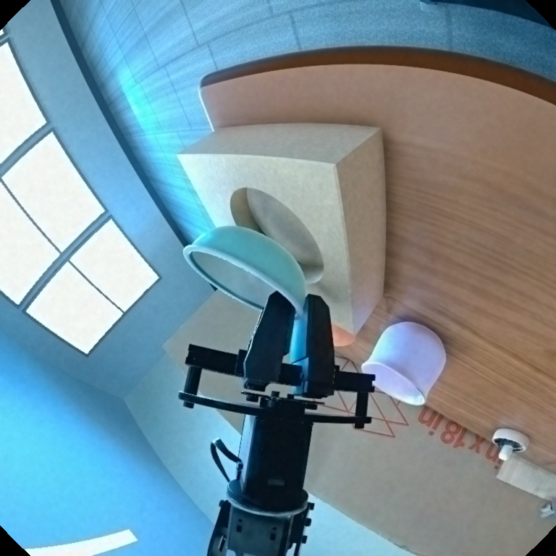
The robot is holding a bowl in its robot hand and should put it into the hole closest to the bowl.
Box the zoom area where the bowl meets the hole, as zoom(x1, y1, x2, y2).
zoom(160, 120, 350, 310)
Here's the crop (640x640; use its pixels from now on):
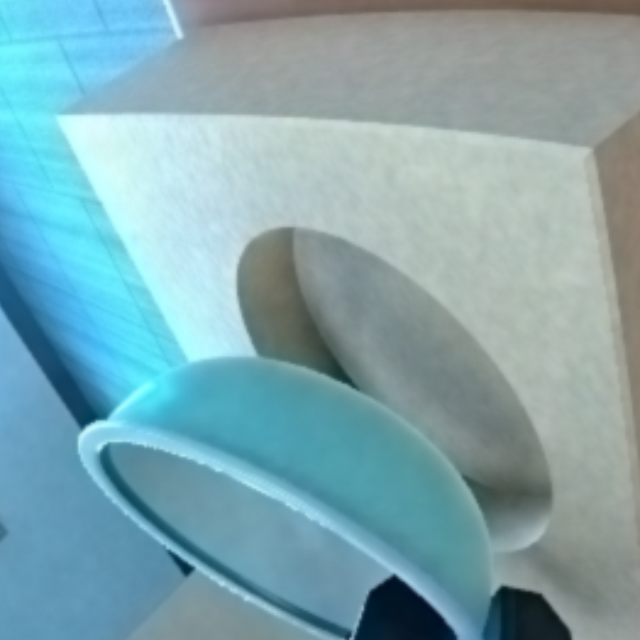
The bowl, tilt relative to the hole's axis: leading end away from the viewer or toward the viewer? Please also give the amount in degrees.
away, 2°
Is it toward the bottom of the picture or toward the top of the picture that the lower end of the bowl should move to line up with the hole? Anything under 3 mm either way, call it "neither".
neither
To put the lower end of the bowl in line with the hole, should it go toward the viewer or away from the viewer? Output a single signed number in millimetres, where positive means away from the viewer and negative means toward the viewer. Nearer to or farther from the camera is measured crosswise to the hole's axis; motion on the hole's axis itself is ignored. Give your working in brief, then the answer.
Leading end at (342,443), hole at (381,402)
Gap along the axis ≈ 8.6 mm
Pushed straight in, it lands at (376,410)
Its miss has a component of 8.9 px away from the viewer
Scale that way ≈ 2.55 px/mm
Offset = 8.9 / 2.55 = 3.5 mm
Answer: -3.5
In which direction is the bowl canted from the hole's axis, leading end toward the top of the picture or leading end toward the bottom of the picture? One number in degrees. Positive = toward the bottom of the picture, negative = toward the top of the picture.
-15
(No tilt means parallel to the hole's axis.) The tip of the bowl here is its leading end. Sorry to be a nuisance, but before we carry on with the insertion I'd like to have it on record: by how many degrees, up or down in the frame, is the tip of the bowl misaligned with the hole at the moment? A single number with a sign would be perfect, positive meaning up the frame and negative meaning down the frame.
+15°
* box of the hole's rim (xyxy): [236, 227, 551, 551]
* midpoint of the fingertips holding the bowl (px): (464,592)
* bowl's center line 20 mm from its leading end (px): (283,545)
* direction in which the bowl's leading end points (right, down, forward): [0.44, -0.84, 0.33]
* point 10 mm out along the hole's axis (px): (340,441)
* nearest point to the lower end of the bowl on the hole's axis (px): (346,435)
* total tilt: 15°
